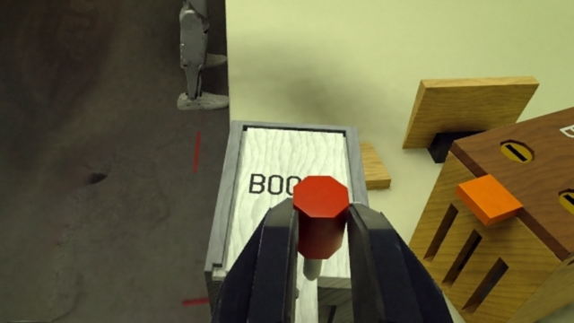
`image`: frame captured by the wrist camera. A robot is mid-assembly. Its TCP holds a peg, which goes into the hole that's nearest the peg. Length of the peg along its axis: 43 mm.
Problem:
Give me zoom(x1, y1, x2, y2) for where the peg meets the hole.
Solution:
zoom(230, 163, 390, 323)
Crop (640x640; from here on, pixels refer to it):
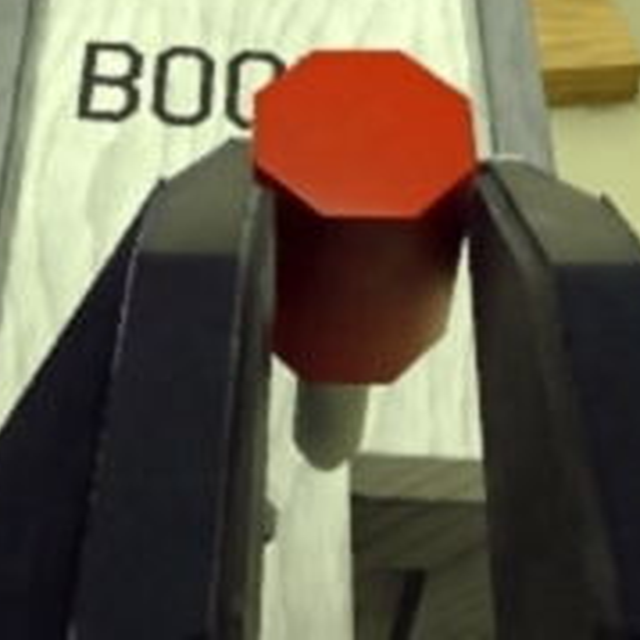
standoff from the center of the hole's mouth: 0.030 m

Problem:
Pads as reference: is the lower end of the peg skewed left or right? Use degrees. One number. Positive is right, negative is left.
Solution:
-2.6
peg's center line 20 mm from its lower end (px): (340, 323)

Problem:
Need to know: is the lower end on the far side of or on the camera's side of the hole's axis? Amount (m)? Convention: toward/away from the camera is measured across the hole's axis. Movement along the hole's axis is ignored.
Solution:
0.010 m to the camera's side
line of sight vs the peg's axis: 30.2°
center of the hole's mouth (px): (243, 515)

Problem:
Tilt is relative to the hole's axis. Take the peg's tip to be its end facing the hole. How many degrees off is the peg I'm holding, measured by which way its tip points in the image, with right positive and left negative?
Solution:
1.6°

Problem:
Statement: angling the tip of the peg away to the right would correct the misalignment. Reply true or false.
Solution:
false
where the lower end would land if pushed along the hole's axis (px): (296, 617)
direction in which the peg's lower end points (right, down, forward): [-0.02, 0.71, 0.70]
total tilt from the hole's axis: 1.7°
